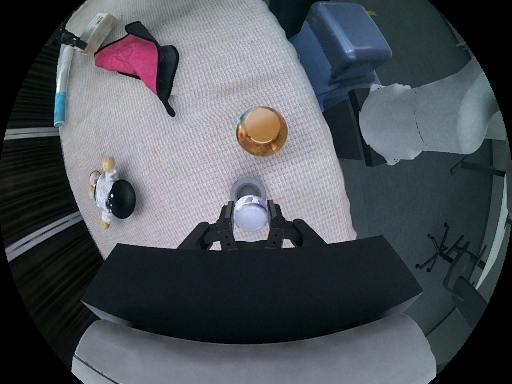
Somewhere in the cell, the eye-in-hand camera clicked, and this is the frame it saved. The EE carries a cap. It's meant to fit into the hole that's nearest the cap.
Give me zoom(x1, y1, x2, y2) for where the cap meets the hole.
zoom(190, 140, 290, 240)
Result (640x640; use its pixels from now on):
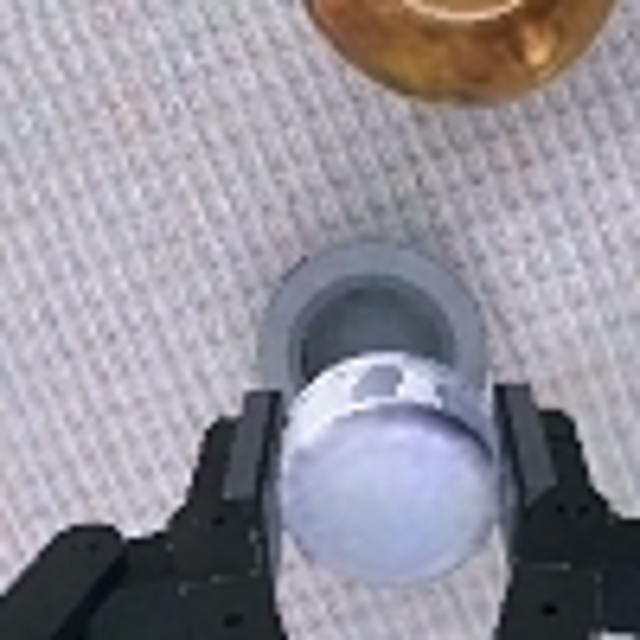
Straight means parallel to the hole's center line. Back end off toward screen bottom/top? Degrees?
Toward screen bottom, 13°
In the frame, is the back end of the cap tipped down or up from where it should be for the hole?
down
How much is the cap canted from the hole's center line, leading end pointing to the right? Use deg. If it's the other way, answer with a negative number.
0
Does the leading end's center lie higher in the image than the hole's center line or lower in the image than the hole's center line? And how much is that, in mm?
12.4 mm higher
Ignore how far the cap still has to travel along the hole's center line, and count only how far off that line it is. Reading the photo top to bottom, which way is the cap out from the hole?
Toward the top
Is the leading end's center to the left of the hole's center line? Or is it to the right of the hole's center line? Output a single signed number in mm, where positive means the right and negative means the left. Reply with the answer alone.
6.7
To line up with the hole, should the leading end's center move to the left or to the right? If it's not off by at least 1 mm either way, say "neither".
Left
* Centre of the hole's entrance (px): (372, 357)
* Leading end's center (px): (391, 449)
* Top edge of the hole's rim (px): (371, 286)
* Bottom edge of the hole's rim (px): (372, 425)
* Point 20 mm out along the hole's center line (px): (370, 374)
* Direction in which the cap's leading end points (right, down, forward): [-0.01, -0.43, 0.90]
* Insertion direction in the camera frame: [-0.02, -0.21, 0.98]
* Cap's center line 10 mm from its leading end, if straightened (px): (390, 466)
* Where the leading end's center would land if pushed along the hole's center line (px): (394, 315)
